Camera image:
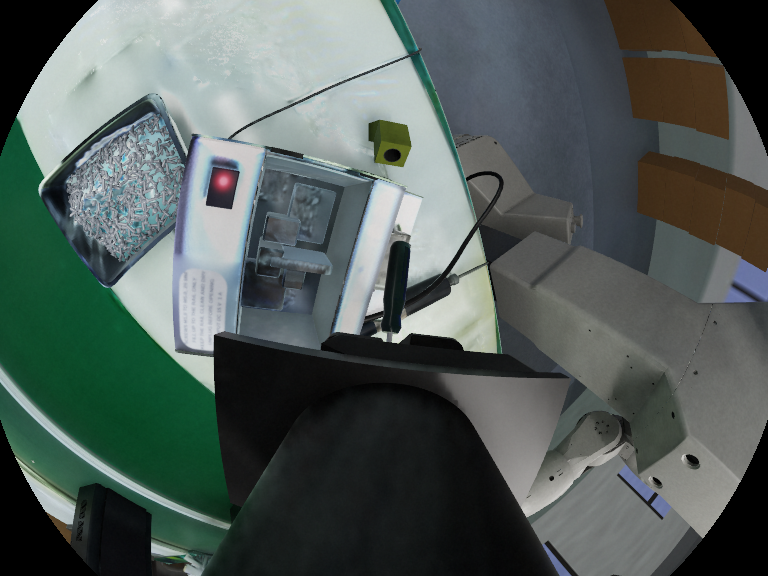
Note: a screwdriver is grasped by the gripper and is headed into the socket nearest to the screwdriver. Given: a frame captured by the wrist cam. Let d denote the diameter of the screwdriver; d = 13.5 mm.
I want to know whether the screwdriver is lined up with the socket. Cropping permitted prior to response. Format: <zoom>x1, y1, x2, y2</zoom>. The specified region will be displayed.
<zoom>260, 120, 470, 330</zoom>
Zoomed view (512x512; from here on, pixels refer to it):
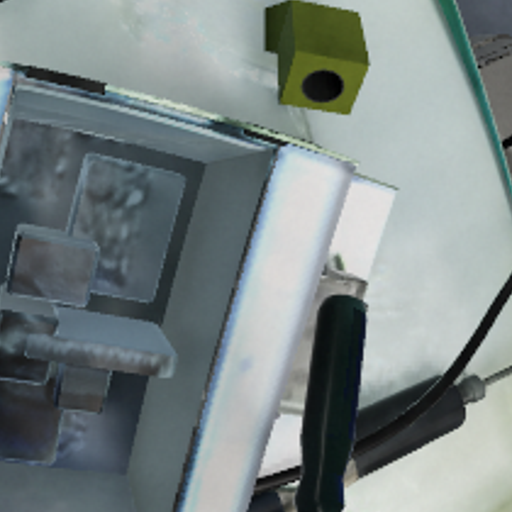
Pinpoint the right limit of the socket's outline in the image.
[342, 84]
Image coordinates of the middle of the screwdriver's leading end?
[343, 299]
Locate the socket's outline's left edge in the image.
[302, 88]
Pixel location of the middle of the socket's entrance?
[322, 86]
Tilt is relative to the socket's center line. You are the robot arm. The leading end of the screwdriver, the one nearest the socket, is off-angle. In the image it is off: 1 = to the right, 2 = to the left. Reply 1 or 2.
1
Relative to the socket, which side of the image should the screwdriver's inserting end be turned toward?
Left
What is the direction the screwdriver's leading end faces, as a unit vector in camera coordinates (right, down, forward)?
[0.13, -0.95, 0.29]
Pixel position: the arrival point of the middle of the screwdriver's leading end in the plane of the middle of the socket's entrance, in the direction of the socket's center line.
[320, 79]
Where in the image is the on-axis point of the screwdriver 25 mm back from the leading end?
[333, 385]
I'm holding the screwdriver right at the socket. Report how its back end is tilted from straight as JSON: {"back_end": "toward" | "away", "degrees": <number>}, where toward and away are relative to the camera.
{"back_end": "away", "degrees": 8}
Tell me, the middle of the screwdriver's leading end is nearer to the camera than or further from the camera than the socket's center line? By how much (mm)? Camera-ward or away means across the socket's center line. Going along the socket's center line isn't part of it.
nearer, 3.2 mm
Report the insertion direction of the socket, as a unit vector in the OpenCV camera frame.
[-0.05, -0.90, 0.43]
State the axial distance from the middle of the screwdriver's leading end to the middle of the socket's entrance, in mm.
98.5 mm
